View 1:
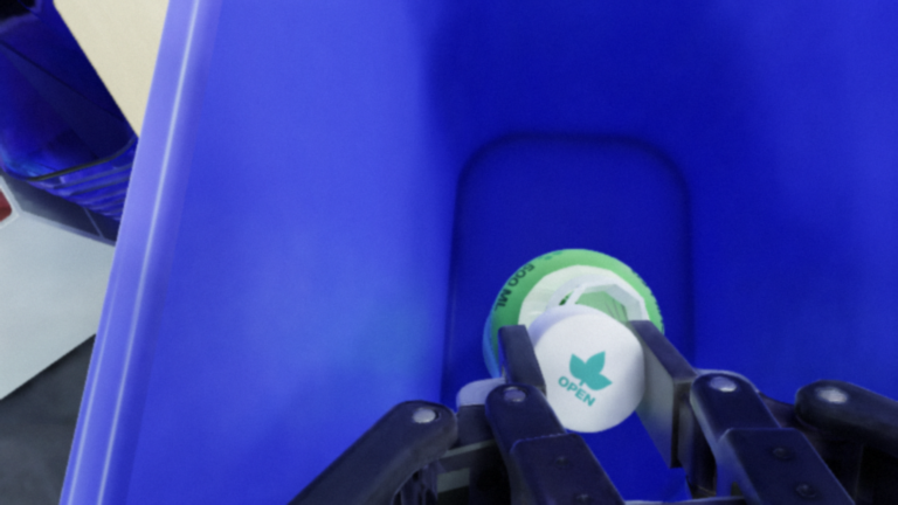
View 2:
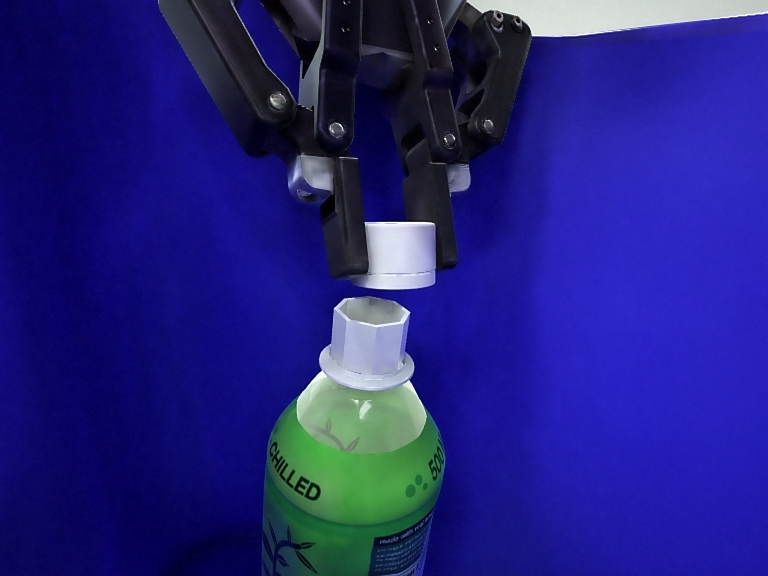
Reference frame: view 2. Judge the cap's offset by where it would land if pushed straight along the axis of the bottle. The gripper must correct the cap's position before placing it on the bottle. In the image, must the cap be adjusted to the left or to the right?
To the left
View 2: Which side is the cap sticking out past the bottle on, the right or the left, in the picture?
right
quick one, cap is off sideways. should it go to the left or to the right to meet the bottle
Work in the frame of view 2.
to the left
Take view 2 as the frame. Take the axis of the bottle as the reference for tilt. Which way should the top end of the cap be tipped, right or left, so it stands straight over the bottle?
It should be tipped right.
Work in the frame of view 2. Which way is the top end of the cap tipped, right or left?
It's tipped left.
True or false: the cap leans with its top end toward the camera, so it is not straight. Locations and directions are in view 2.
False
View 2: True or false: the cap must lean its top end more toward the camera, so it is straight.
True
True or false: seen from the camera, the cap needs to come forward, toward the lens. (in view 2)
True
